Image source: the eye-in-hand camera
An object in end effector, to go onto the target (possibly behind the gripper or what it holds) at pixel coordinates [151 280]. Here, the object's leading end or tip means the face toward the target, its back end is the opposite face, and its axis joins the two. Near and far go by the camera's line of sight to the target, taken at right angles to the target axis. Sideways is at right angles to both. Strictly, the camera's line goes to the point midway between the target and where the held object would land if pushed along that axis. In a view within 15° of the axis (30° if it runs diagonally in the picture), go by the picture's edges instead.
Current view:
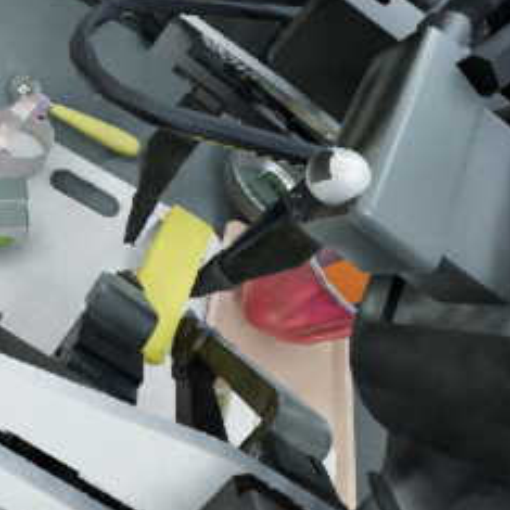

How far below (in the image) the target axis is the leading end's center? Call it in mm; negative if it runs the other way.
2.9
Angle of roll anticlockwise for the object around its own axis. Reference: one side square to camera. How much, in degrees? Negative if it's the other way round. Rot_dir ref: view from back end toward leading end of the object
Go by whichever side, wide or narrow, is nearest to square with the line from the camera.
33
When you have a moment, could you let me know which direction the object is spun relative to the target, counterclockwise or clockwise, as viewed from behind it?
Counterclockwise
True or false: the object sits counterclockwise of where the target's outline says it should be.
True.
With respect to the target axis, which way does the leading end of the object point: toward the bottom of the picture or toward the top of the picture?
Up
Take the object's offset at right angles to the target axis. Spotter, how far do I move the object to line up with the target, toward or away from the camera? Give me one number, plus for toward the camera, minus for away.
-2.2 mm
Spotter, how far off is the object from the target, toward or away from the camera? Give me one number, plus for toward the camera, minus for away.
+2.2 mm
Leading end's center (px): (161, 281)
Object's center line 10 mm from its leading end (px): (170, 275)
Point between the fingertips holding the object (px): (156, 299)
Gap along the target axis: 10.3 mm
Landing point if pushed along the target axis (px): (152, 287)
